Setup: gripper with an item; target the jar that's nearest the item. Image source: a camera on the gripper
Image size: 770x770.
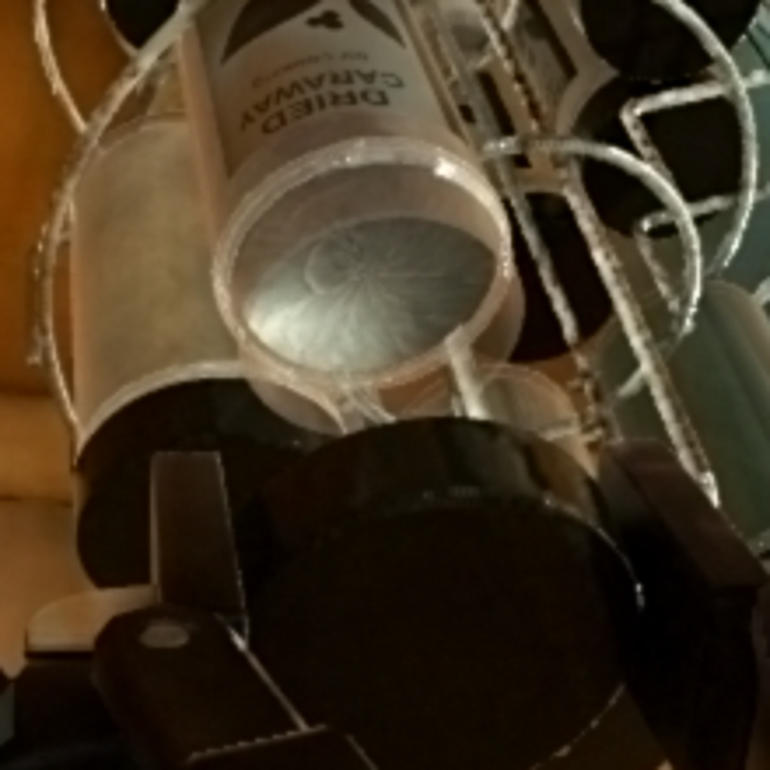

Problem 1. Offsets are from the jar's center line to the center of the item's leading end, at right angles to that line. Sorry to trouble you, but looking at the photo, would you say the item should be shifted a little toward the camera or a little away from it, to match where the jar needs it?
away
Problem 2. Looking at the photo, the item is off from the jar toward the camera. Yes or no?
Yes
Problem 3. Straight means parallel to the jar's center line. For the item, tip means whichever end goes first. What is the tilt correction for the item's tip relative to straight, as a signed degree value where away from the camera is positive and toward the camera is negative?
-8°
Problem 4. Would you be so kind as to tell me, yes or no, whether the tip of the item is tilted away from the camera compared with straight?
Yes
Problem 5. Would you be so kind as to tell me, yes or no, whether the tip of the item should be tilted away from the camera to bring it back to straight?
No
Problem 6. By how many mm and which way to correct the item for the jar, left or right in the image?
4 mm right
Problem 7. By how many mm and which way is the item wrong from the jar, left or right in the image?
4 mm left
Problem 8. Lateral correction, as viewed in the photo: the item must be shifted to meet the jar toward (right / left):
Right
